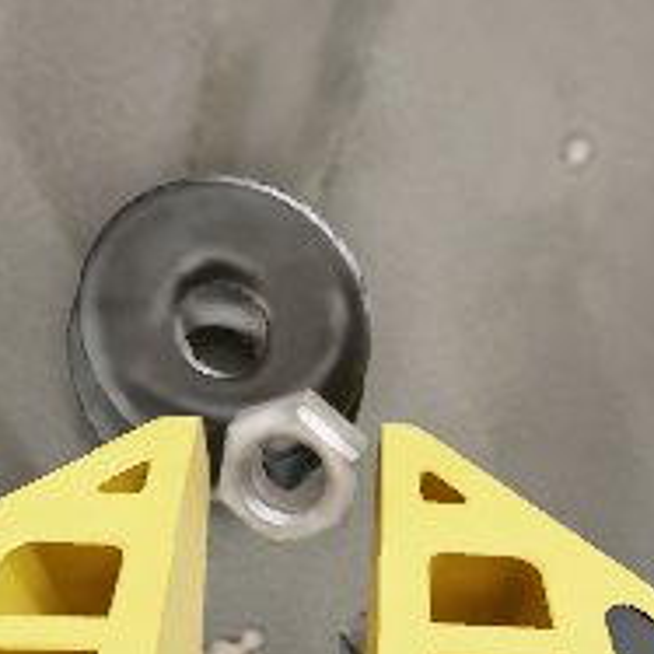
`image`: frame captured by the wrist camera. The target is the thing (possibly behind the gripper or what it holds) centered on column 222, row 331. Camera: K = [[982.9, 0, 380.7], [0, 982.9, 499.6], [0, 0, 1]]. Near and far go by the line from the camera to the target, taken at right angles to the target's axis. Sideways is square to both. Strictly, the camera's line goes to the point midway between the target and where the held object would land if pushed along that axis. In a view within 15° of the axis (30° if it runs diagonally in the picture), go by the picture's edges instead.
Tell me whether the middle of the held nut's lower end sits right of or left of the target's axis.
right
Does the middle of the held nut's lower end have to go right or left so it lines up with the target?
left
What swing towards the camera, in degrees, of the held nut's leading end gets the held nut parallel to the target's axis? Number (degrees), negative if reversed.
4
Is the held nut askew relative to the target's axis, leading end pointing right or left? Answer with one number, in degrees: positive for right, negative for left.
3
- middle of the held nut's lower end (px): (298, 458)
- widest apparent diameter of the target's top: 307 px
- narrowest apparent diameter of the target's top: 278 px
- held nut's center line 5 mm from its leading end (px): (290, 472)
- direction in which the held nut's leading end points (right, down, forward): [0.09, -0.36, 0.93]
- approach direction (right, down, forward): [0.07, -0.44, 0.89]
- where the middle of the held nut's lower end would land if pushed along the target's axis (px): (329, 372)
